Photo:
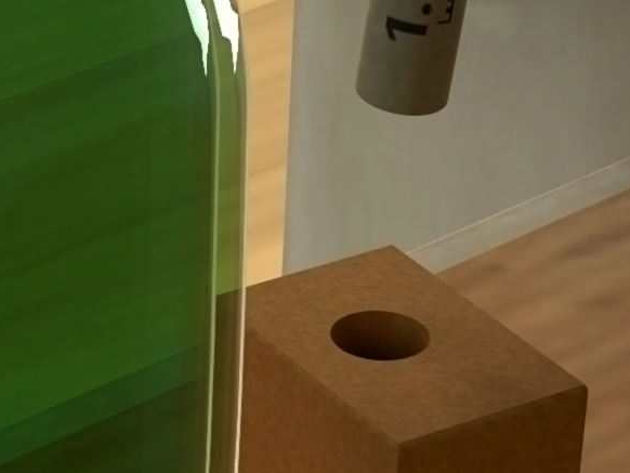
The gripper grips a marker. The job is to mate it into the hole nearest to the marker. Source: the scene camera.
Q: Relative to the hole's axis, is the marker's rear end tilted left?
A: No
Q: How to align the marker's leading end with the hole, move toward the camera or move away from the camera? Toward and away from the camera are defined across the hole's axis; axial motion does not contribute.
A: Toward
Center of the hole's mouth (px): (380, 335)
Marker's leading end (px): (401, 94)
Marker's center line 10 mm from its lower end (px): (415, 18)
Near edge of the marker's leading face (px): (399, 115)
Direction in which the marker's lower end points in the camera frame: [-0.13, 0.84, 0.52]
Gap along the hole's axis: 29.8 mm
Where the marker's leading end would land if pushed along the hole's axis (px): (385, 314)
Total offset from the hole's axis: 5.1 mm
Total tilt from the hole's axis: 6°
